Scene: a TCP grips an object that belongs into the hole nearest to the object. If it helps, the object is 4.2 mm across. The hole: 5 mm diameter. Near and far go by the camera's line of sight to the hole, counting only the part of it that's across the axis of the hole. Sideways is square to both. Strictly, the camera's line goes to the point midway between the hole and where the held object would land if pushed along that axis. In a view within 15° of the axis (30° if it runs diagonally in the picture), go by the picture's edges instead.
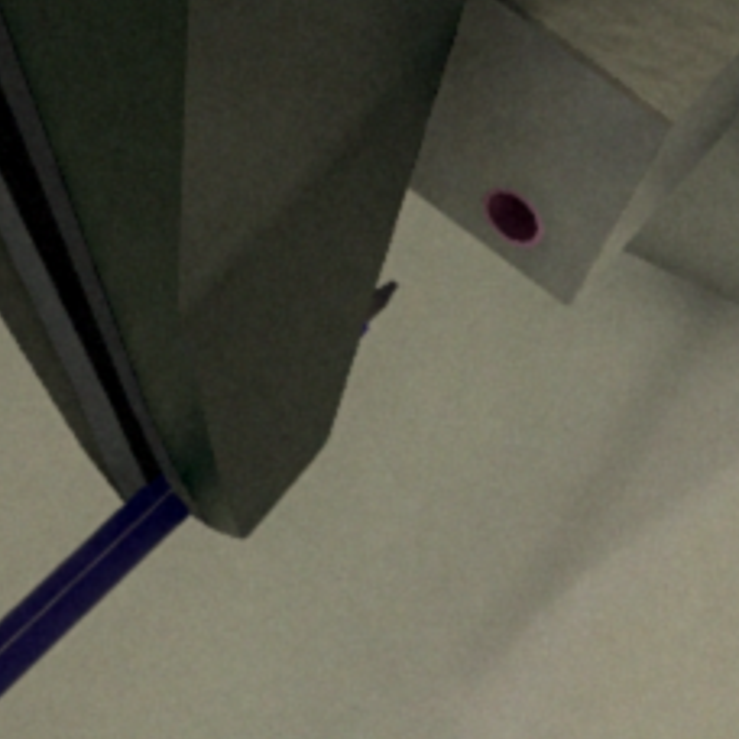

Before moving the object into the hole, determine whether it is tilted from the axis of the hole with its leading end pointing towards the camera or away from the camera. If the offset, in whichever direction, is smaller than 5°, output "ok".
ok
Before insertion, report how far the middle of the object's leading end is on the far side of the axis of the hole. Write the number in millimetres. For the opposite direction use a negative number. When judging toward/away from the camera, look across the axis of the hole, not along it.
5.7
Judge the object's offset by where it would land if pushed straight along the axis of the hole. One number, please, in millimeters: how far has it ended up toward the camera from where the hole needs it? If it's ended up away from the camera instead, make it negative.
-5.7 mm
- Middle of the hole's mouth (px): (512, 217)
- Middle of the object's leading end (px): (394, 283)
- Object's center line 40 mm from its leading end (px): (79, 583)
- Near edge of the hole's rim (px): (526, 203)
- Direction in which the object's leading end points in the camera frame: [0.49, -0.63, 0.60]
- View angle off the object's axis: 54°
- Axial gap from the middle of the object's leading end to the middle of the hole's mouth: 9.5 mm
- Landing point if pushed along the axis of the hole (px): (455, 221)
